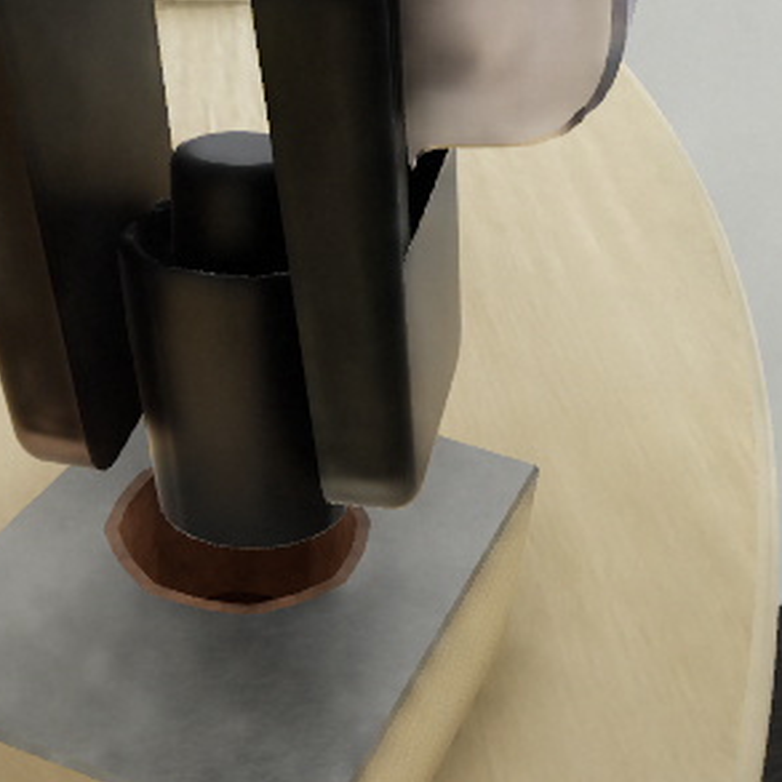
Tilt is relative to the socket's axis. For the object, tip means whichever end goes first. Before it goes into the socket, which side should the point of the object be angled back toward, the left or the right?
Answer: It should be angled back toward the left.
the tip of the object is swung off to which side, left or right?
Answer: right
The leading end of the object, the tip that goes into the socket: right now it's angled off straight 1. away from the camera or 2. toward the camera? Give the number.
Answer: 2
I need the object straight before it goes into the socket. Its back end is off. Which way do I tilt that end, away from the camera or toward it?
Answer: Toward the camera.
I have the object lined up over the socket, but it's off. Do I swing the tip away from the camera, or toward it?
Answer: Away from the camera.
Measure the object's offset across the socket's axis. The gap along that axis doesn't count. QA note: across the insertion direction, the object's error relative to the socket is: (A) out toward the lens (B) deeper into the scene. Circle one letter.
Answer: A
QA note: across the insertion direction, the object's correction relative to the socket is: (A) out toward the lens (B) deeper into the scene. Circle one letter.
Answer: B
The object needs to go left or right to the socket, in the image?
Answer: Left
